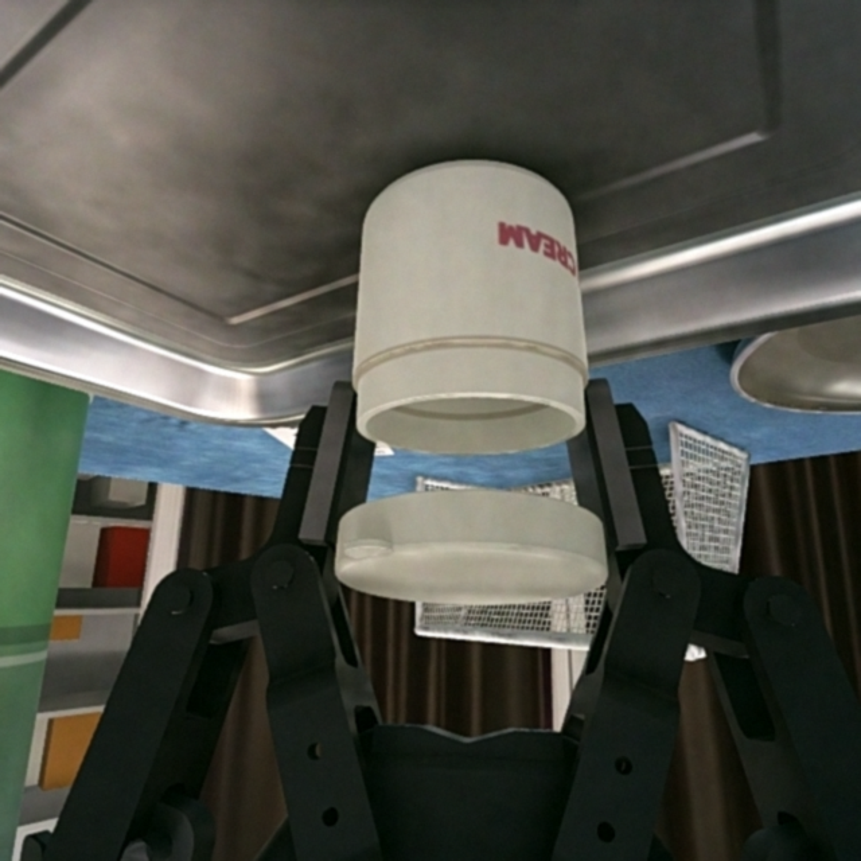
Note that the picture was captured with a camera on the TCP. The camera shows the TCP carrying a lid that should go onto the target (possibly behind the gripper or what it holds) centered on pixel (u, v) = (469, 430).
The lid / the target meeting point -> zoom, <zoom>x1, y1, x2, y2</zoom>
<zoom>360, 330, 730, 700</zoom>
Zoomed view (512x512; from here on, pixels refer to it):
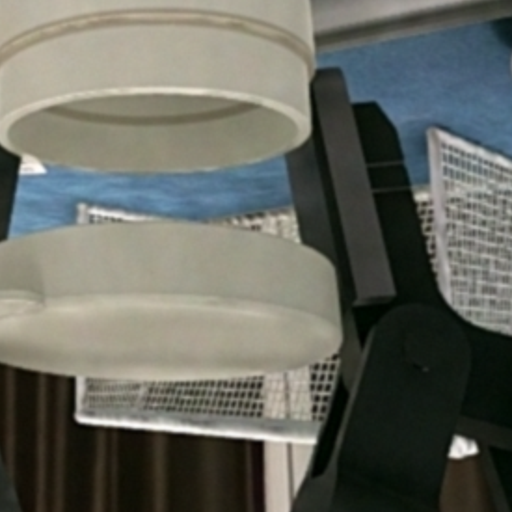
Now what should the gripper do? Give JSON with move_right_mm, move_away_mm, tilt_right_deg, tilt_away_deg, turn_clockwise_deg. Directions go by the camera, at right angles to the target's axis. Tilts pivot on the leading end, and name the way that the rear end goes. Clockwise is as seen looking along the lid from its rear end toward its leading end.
{"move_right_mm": 0.3, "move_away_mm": -8.2, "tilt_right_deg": 1, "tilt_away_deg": 10, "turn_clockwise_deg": 0}
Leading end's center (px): (150,280)
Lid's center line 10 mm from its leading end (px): (150,348)
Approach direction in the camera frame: [0.01, -0.96, 0.27]
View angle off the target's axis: 75°
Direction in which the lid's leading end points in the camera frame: [0.03, -0.90, 0.43]
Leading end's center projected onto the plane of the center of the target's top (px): (148,153)
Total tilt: 10°
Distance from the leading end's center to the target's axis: 8.2 mm
